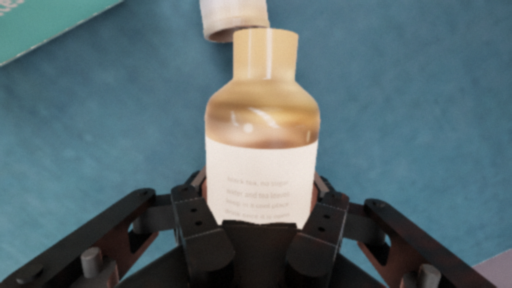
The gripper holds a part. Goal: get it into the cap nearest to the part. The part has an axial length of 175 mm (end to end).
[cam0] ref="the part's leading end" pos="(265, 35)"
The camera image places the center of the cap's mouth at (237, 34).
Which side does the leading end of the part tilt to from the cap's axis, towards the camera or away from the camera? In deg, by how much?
1° towards
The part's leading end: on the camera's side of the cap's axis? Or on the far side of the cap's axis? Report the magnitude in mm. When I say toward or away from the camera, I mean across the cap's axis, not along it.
Can't tell exactly from this view: somewhere between 26.0 mm to the camera's side and 15.0 mm to the camera's side. I'd look again from closer, or from another side.
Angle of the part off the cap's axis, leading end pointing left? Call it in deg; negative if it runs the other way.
-9
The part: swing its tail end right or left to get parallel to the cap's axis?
right
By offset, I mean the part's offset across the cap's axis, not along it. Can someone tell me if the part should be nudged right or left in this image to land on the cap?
It should be nudged left.
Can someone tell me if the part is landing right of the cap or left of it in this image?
It's landing right of it.
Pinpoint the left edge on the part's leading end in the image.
(233, 34)
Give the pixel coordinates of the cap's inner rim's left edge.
(208, 39)
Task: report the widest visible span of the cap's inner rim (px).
59
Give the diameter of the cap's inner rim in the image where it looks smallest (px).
14
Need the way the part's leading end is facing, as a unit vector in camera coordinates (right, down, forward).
[0.04, -0.95, -0.30]
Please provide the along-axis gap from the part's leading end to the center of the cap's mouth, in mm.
7.4
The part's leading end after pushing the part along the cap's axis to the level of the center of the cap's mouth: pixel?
(264, 20)
